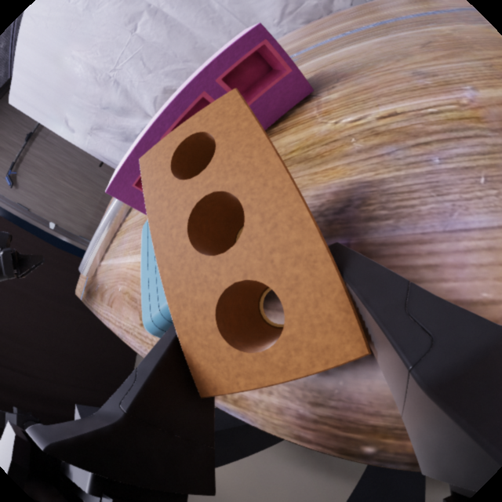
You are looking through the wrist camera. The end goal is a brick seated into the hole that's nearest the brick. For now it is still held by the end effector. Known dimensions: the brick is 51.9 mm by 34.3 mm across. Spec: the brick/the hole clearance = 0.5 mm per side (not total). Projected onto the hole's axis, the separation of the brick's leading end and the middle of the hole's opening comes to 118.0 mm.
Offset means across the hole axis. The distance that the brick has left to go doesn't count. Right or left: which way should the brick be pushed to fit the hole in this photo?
It should be pushed to the right.
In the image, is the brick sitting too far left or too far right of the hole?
Left
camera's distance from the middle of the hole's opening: 23.0 cm
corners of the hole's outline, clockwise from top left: (203, 96), (229, 119), (192, 157), (165, 137)
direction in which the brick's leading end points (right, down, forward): [-0.35, -0.89, 0.28]
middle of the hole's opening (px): (197, 127)
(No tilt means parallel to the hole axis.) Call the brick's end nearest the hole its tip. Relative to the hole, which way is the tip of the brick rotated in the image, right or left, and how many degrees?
Left, 6 degrees
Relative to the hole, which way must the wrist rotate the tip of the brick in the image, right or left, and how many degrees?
Right, 6 degrees
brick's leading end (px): (204, 142)
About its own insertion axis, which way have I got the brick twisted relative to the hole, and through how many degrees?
Clockwise, through 9 degrees.
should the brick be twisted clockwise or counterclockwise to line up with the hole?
counterclockwise
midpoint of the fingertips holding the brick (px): (261, 287)
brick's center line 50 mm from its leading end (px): (240, 236)
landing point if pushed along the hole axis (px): (192, 103)
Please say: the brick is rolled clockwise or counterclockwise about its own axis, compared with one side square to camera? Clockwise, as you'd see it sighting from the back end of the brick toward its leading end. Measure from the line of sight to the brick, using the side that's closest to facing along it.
counterclockwise
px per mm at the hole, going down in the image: 1.0
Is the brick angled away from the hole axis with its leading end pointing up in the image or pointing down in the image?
up
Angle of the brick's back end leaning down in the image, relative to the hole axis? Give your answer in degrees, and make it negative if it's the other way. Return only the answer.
+23
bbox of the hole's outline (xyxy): [165, 96, 229, 157]
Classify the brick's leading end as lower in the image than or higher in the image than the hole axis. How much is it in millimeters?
higher, 25.4 mm
